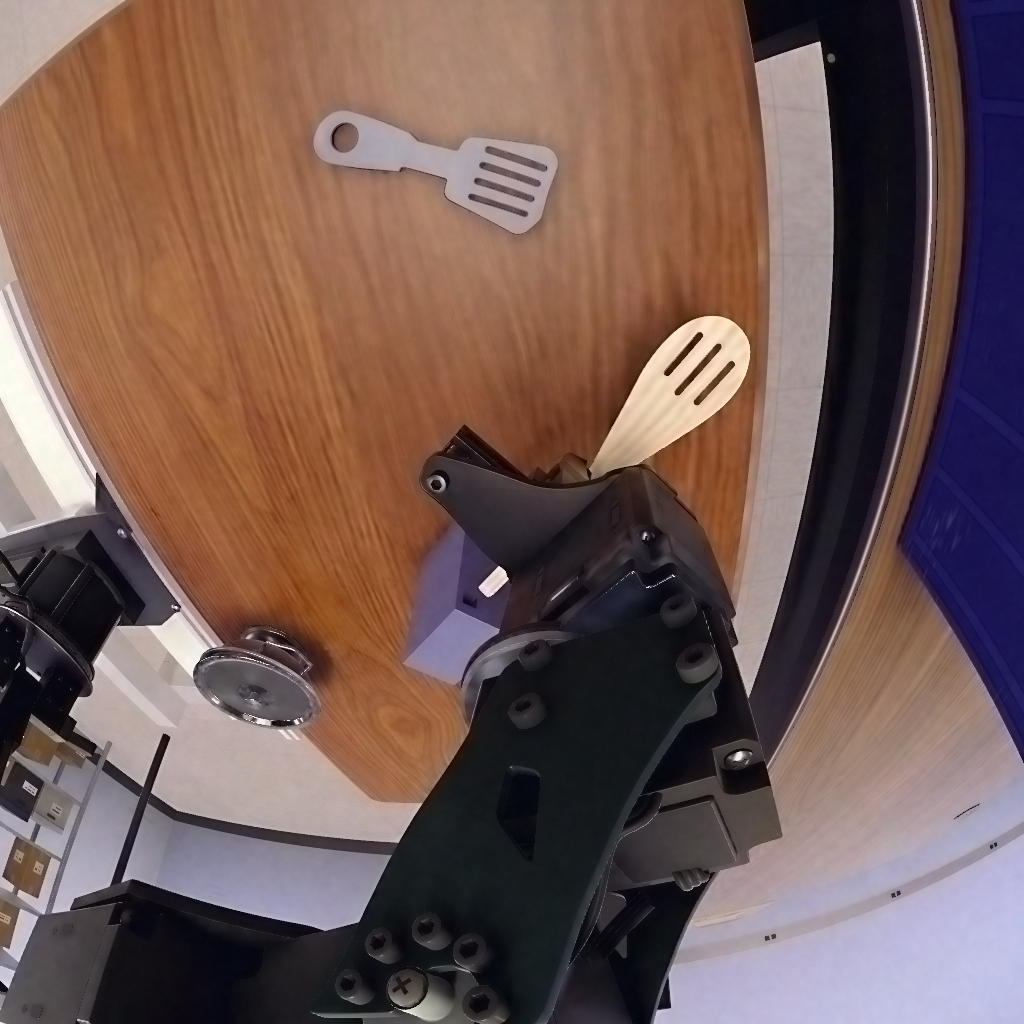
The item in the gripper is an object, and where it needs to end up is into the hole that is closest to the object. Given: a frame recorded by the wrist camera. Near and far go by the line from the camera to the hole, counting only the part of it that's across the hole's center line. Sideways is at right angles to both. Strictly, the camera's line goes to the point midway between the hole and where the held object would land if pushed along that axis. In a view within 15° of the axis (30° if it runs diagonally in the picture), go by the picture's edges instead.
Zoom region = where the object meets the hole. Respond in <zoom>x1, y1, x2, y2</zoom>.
<zoom>430, 550, 530, 650</zoom>
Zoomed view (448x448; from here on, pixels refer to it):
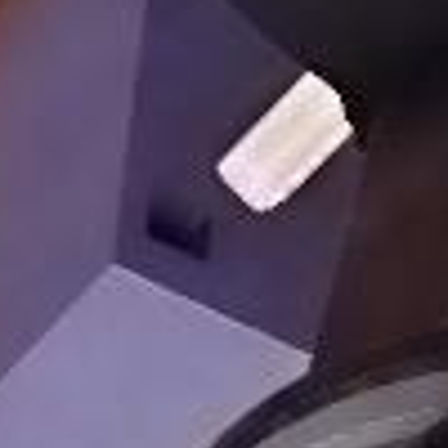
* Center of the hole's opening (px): (179, 223)
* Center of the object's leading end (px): (249, 184)
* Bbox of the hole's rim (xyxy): [146, 182, 212, 264]
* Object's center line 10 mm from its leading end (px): (312, 119)
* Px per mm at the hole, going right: 10.3
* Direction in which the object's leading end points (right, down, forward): [-0.61, 0.68, 0.41]
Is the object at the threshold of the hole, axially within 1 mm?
No
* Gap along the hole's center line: 9.7 mm
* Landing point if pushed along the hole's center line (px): (194, 239)
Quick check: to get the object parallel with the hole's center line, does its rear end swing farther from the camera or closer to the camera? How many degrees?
Closer, 5 degrees
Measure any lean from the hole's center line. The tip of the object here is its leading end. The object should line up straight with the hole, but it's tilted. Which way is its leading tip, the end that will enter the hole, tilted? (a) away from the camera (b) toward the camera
b
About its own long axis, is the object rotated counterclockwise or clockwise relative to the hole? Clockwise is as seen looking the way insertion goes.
Clockwise
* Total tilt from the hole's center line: 5 degrees
